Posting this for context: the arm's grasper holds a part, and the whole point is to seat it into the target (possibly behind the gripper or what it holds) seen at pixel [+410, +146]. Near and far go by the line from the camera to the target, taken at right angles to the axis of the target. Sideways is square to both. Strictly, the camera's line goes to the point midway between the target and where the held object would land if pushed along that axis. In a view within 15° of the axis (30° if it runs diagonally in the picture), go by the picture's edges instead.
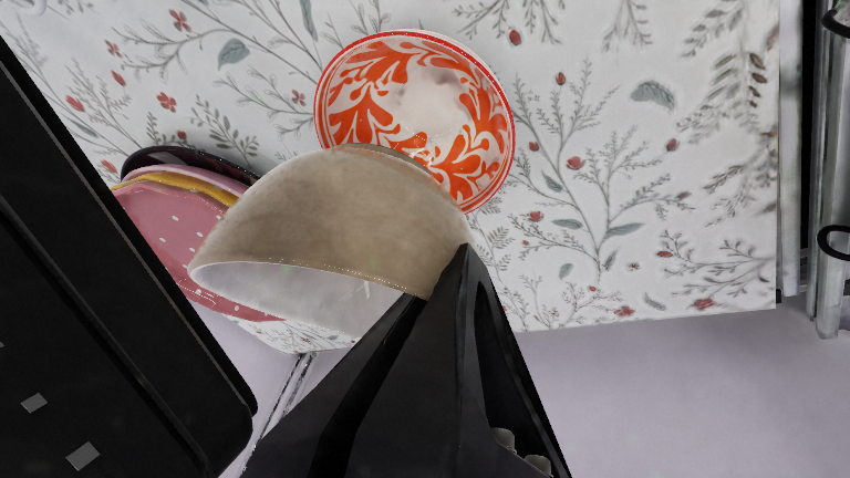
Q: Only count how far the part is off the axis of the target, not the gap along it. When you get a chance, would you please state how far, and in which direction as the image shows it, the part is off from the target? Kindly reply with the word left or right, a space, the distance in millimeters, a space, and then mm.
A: left 6 mm
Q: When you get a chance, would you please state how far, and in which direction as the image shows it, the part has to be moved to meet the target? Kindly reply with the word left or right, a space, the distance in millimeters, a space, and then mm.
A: right 6 mm
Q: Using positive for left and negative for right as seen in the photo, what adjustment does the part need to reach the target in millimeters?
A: -6 mm
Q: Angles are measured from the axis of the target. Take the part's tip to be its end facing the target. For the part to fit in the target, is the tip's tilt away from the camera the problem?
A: No
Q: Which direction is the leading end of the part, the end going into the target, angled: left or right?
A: left
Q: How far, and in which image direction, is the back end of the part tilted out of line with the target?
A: 10° to the right
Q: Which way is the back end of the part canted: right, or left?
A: It's canted right.
